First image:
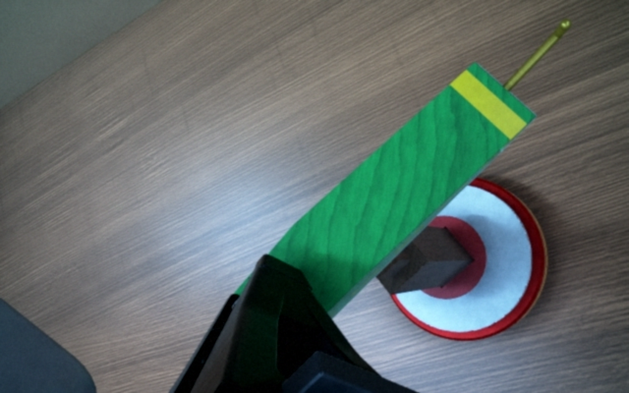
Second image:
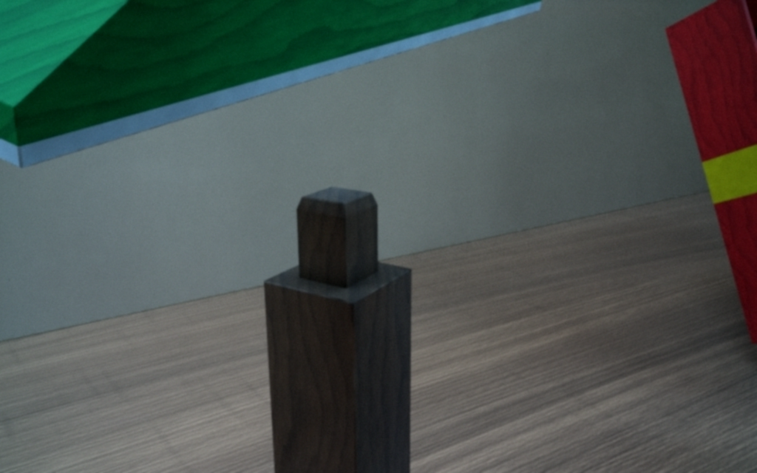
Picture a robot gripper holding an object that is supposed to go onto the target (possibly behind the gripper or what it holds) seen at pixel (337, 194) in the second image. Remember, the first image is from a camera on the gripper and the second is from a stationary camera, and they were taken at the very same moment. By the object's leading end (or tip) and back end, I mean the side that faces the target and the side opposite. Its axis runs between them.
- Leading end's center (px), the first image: (346, 257)
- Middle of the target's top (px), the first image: (376, 257)
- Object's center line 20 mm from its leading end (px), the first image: (326, 269)
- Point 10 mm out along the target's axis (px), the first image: (367, 258)
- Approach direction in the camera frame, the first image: [0.49, 0.10, 0.86]
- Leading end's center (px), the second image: (341, 42)
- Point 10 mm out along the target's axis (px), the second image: (336, 152)
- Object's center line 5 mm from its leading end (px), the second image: (343, 19)
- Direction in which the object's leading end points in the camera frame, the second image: [-0.12, 0.87, 0.47]
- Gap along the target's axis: 34.5 mm
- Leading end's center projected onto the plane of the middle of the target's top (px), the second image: (343, 193)
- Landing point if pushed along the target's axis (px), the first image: (379, 257)
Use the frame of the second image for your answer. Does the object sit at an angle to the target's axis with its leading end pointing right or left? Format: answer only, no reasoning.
Left
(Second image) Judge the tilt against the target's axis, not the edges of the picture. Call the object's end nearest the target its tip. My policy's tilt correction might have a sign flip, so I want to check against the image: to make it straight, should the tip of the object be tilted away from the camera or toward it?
The tip should be tilted toward the camera.
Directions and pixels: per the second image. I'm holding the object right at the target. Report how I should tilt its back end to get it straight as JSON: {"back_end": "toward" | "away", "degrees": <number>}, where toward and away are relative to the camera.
{"back_end": "away", "degrees": 12}
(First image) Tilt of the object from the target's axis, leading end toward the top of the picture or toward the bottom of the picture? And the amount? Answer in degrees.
13 degrees up
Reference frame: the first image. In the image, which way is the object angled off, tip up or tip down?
Tip up
